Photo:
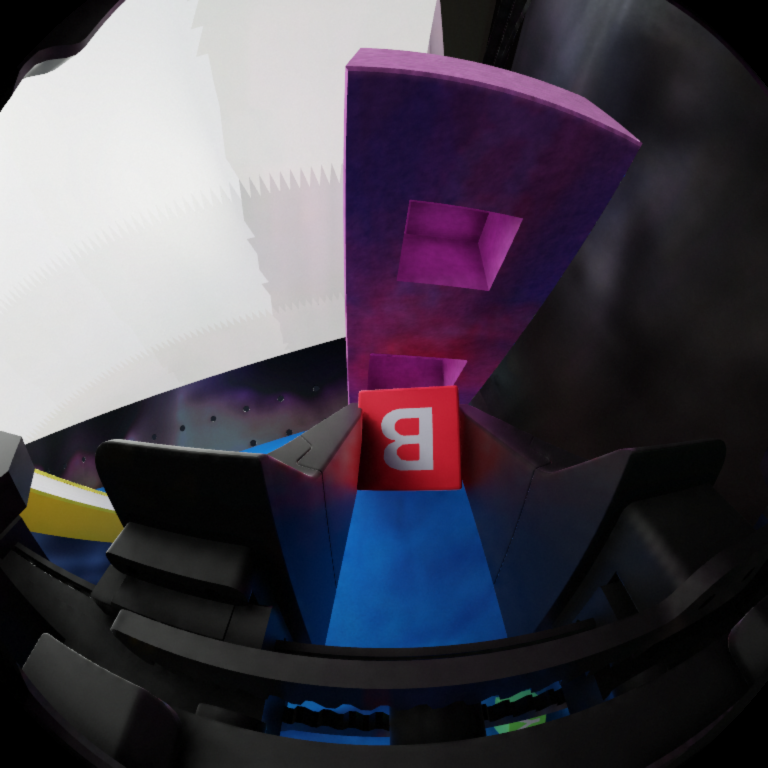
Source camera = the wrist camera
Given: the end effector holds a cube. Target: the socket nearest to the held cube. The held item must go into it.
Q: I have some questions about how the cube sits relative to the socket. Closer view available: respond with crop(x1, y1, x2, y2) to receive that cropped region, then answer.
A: crop(300, 310, 530, 540)
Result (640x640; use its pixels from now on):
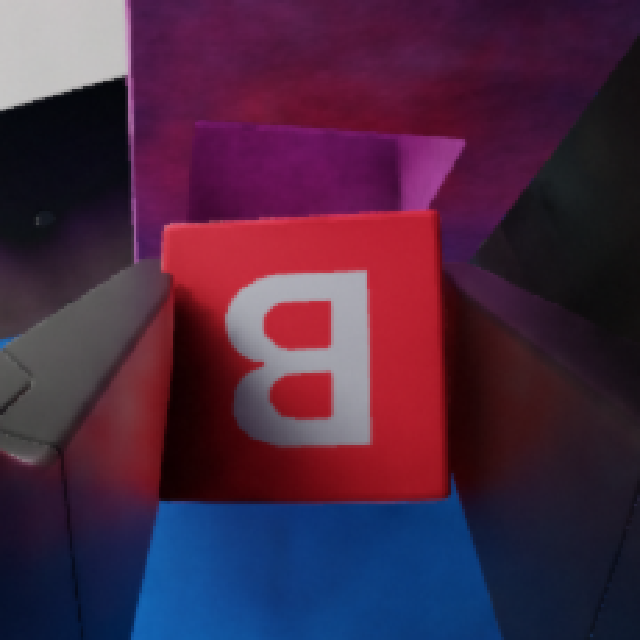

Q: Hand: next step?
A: Swing the cube's tail end 7 degrees closer to the camera, pivoting on its leading end. Twist it 16 degrees clockwise, as seen from its tail end. Move the cube 2.4 mm farther from the camera. Then push it straight in.

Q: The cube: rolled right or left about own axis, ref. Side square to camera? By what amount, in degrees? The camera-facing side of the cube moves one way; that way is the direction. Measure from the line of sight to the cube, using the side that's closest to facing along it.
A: 7 degrees left

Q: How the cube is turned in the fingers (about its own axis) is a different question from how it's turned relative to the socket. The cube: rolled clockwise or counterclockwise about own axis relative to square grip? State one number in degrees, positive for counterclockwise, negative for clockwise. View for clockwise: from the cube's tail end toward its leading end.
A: 13

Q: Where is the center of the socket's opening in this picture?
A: (313, 192)

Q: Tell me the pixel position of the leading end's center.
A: (315, 252)

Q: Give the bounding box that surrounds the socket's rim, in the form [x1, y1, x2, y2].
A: [185, 119, 468, 247]

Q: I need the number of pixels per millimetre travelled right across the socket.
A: 7.9

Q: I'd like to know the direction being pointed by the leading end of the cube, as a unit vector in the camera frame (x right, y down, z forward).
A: [0.01, -0.95, 0.32]

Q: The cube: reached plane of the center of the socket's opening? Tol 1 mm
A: no

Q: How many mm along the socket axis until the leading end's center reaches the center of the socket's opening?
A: 9.4 mm

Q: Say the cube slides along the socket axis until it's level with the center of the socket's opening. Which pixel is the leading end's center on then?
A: (314, 183)

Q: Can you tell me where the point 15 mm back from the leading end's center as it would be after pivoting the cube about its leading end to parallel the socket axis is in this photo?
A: (316, 372)
